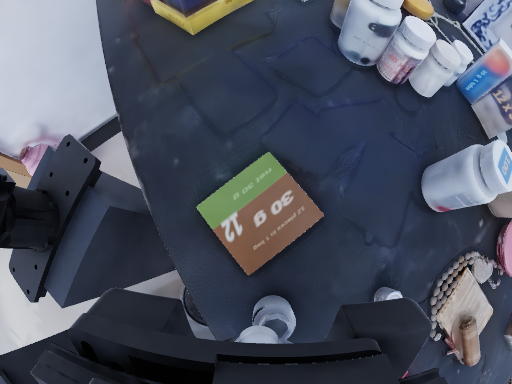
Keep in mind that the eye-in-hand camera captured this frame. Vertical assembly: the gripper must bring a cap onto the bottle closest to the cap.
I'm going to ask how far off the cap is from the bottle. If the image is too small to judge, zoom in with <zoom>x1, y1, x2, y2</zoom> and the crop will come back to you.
<zoom>190, 254, 320, 384</zoom>
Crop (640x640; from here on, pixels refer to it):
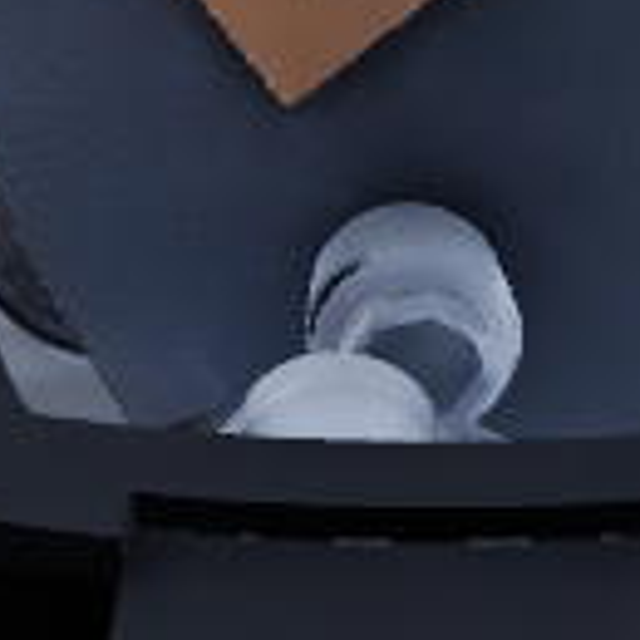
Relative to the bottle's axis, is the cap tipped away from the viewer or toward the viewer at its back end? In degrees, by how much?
away, 4°
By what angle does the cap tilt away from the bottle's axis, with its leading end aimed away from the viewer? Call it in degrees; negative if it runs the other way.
-4
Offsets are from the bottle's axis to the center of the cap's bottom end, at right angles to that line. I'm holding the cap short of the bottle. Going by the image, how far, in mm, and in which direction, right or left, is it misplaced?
11.6 mm, left
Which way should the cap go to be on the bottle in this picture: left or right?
right
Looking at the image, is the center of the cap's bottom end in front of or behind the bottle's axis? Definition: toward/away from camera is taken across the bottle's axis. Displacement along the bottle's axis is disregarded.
behind
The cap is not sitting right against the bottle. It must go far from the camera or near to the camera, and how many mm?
Near to the camera, by 6.2 mm.
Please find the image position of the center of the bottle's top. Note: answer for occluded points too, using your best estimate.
[419, 379]
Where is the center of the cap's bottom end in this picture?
[337, 433]
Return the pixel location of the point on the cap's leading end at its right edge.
[438, 426]
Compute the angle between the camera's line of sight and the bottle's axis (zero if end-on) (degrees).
23°
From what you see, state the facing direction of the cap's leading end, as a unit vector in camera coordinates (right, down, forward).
[0.03, 0.11, 0.99]
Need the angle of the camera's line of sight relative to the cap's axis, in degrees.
30°
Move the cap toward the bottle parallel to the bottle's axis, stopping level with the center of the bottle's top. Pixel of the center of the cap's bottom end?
[337, 425]
